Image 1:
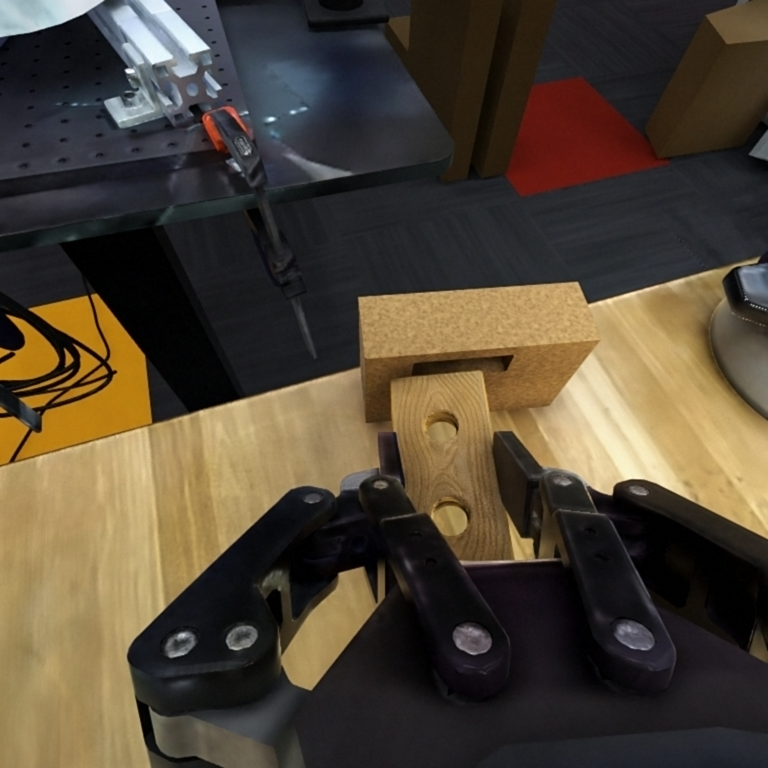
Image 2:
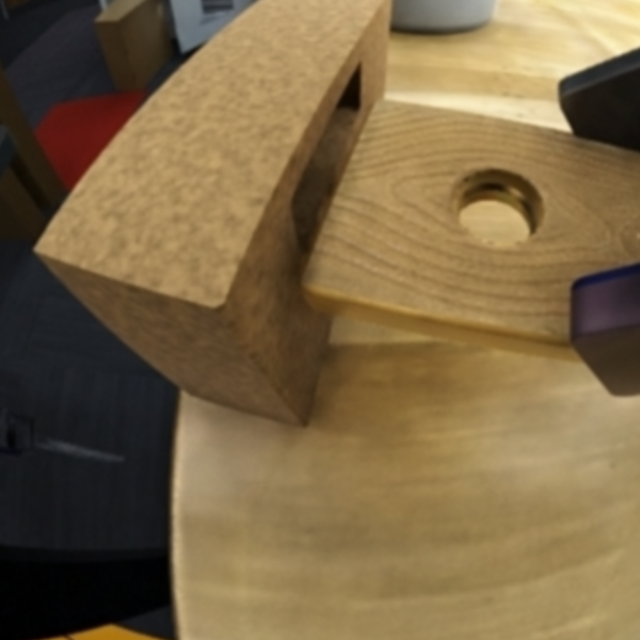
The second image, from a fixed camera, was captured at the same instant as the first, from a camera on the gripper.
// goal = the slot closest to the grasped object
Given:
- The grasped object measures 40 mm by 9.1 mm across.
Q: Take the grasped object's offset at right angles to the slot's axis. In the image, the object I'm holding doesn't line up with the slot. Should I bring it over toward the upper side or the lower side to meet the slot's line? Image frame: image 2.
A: upper

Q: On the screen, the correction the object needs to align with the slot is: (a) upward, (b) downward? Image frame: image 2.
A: (a) upward

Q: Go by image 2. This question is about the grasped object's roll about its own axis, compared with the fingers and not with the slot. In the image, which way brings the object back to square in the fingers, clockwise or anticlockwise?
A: clockwise

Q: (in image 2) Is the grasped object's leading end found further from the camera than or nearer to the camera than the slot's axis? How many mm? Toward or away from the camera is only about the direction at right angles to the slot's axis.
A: nearer, 9.5 mm

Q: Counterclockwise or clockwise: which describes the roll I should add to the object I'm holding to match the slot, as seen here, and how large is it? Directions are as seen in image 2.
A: Clockwise, 9°.

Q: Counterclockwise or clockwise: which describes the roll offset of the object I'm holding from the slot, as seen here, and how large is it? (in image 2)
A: Counterclockwise, 9°.

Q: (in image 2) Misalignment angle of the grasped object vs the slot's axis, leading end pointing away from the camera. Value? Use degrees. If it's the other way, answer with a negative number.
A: 7

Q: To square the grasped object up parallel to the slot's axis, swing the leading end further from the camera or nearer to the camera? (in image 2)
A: nearer

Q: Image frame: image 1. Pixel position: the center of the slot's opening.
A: [461, 367]

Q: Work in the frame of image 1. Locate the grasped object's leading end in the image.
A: [435, 378]

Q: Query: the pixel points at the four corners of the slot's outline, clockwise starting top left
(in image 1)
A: [413, 362], [514, 354], [506, 371], [410, 379]

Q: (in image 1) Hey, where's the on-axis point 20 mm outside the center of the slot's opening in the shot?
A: [471, 406]

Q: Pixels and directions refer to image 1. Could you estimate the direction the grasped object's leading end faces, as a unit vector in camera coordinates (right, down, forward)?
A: [-0.02, -0.83, 0.56]

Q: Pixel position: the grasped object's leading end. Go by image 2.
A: [341, 191]

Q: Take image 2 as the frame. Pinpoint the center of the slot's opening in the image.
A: [333, 143]

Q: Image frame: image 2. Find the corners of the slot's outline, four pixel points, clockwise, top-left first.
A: [361, 57], [360, 109], [301, 259], [289, 203]

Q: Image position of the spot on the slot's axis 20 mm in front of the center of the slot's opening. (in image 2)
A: [435, 158]

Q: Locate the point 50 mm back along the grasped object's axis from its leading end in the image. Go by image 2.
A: [629, 247]

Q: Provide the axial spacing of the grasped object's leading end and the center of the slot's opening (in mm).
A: 5.0 mm

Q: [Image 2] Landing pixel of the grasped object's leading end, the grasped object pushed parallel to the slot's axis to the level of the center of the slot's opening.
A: [313, 187]

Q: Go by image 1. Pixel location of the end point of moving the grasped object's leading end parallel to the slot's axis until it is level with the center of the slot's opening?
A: [434, 369]

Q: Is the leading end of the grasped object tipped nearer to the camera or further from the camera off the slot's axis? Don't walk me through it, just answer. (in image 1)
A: further
